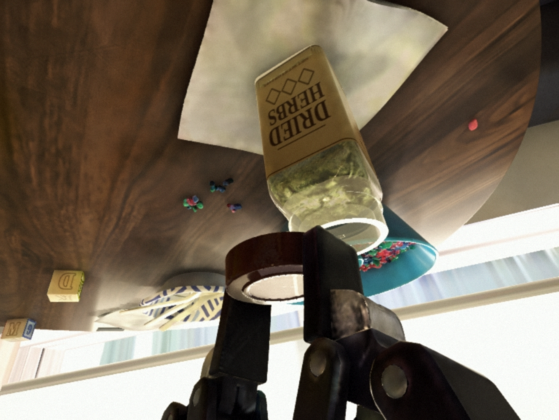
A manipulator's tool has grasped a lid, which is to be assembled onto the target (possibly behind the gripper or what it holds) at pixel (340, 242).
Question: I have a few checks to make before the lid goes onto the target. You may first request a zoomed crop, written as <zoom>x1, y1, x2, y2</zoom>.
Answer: <zoom>120, 80, 430, 390</zoom>
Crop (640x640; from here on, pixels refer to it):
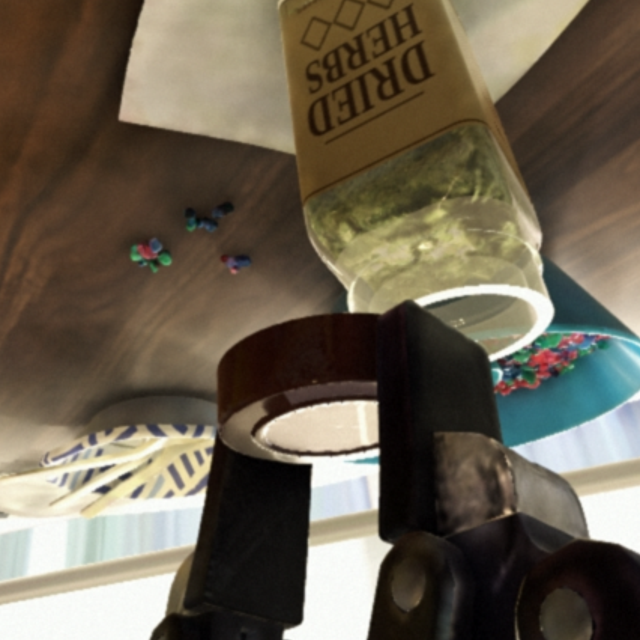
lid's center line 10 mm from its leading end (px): (337, 416)
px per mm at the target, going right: 5.2
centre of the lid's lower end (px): (332, 368)
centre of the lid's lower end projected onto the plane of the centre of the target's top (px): (331, 358)

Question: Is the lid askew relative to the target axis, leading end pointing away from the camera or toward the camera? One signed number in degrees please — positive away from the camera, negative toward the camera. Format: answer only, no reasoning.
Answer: 2
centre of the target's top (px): (455, 335)
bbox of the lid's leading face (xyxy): [217, 310, 445, 410]
